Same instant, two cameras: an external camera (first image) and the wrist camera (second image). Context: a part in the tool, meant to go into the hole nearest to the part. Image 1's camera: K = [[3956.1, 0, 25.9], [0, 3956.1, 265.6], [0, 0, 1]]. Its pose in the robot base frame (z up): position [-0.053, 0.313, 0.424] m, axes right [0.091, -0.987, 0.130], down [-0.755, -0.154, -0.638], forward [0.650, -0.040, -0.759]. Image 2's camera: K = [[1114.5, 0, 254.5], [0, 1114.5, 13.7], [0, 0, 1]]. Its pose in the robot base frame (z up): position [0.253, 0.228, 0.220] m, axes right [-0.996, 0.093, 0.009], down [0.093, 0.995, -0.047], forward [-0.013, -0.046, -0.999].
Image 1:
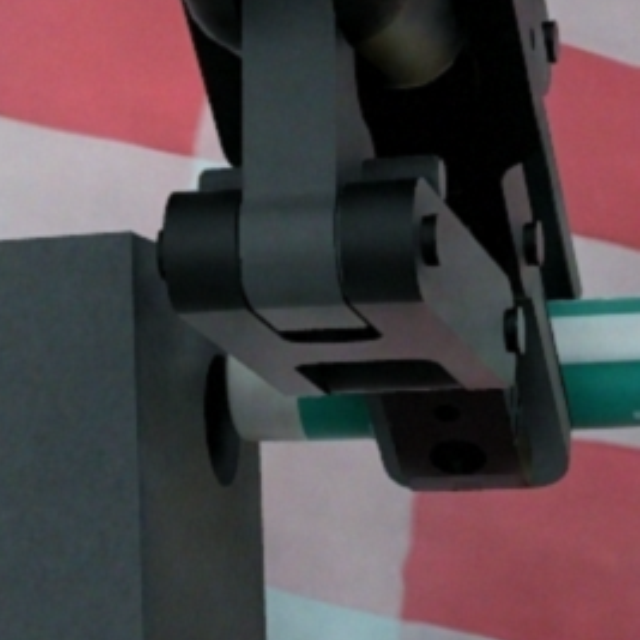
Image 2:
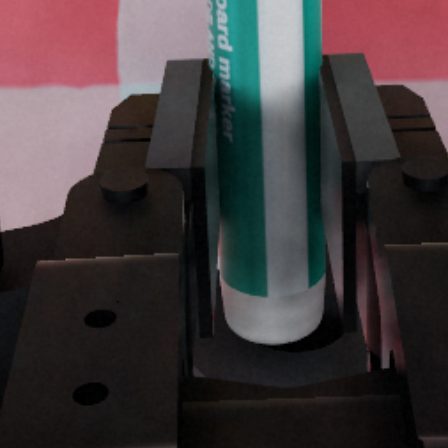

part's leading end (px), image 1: [237, 382]
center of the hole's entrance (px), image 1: [222, 420]
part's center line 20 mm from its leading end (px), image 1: [398, 374]
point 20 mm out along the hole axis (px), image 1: [382, 411]
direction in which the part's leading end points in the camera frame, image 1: [-0.96, 0.06, 0.28]
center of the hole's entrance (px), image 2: [295, 317]
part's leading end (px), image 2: [274, 319]
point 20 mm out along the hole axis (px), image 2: [294, 202]
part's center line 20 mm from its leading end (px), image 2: [270, 199]
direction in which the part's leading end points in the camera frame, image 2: [0.03, 0.94, 0.33]
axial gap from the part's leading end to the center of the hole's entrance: 2 mm
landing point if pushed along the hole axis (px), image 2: [274, 331]
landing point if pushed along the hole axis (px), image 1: [219, 383]

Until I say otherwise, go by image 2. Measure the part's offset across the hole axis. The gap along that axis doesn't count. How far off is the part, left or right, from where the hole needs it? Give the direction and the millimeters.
3 mm left

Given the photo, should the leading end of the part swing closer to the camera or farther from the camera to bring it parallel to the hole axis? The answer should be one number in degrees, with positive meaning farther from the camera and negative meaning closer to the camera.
2

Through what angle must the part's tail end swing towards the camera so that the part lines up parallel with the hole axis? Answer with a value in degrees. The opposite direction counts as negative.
2

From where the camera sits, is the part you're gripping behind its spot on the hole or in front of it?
In front

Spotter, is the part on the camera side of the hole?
Yes

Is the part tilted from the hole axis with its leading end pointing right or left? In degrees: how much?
1° right

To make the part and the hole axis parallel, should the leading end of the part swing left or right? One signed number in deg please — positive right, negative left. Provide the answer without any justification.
-1

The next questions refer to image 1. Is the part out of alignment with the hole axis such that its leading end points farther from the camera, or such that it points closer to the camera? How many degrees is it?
2° closer

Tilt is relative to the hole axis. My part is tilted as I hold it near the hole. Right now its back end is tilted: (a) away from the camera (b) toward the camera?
a

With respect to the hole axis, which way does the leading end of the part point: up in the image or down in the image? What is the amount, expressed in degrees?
1° up
